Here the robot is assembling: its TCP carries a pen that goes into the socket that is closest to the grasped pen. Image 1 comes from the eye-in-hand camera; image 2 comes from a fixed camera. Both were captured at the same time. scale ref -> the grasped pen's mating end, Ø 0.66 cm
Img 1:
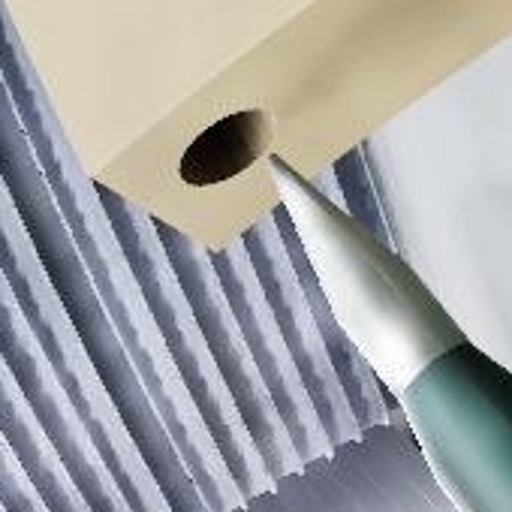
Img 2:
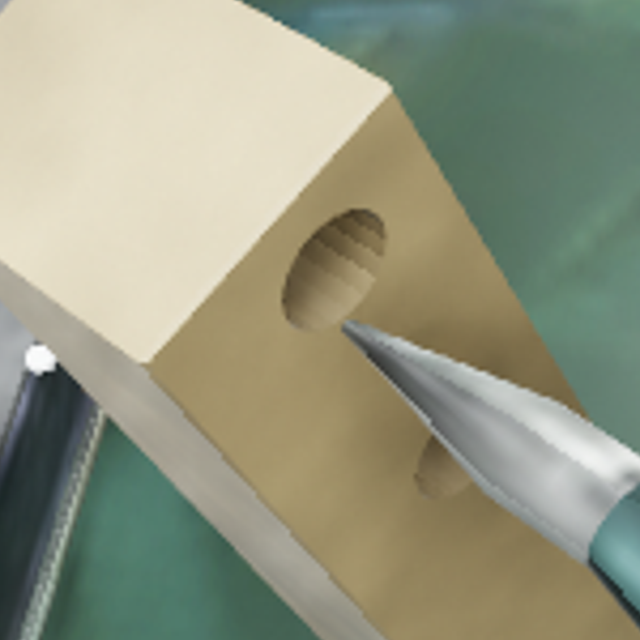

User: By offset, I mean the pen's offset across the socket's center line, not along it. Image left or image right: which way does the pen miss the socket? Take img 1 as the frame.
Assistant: Image right
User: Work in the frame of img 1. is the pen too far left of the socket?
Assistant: no
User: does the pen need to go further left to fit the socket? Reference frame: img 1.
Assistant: yes
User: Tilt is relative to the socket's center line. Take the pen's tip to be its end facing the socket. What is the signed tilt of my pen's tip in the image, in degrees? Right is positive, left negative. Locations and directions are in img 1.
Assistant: -5°
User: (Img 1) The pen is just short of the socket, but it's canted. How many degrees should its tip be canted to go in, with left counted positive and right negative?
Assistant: -5°
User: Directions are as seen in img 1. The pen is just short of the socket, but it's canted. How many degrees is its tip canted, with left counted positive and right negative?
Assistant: +5°
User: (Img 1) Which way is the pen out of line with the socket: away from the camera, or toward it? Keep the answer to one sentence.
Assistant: It is out of line away from the camera.
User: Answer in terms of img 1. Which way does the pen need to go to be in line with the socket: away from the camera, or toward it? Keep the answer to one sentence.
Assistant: It needs to go toward the camera.
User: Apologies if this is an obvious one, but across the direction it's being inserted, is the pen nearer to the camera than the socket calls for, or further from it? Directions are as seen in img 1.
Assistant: further
